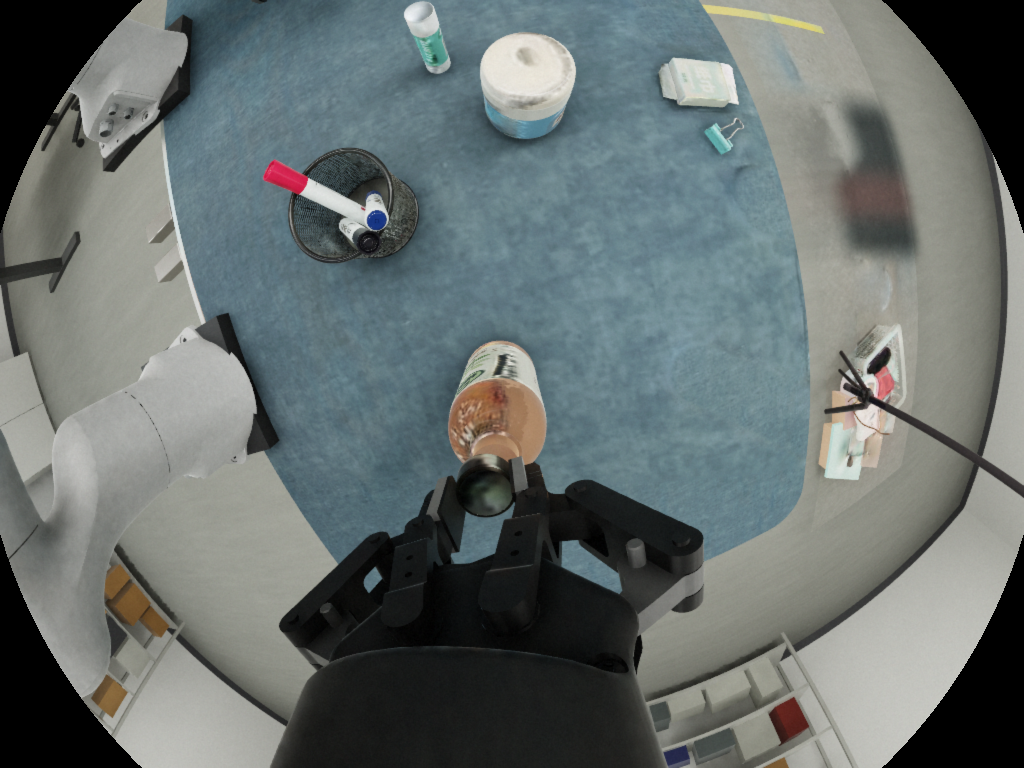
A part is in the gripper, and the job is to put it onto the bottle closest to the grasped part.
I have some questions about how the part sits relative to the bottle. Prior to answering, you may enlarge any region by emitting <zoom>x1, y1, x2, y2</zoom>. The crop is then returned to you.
<zoom>430, 410, 550, 530</zoom>
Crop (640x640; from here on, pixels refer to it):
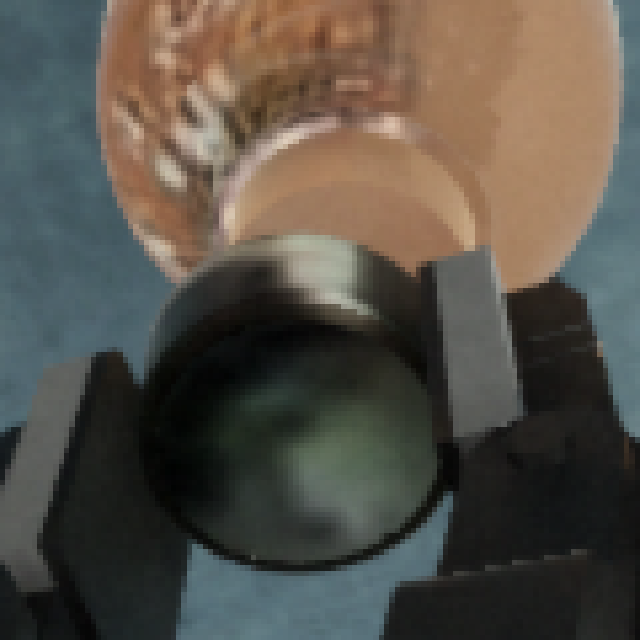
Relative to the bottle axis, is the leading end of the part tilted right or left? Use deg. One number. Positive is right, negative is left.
-3.2
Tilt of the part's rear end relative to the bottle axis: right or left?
Right
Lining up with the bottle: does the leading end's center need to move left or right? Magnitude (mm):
4 mm right
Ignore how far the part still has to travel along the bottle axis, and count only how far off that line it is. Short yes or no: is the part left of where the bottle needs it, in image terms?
Yes
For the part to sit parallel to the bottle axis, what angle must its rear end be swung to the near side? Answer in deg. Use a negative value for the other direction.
-3.2
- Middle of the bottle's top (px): [346, 297]
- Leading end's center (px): [300, 369]
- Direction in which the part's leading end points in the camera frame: [-0.07, -0.26, 0.96]
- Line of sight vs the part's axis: 30.1°
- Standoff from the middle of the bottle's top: 12 mm
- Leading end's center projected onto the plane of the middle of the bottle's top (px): [305, 307]
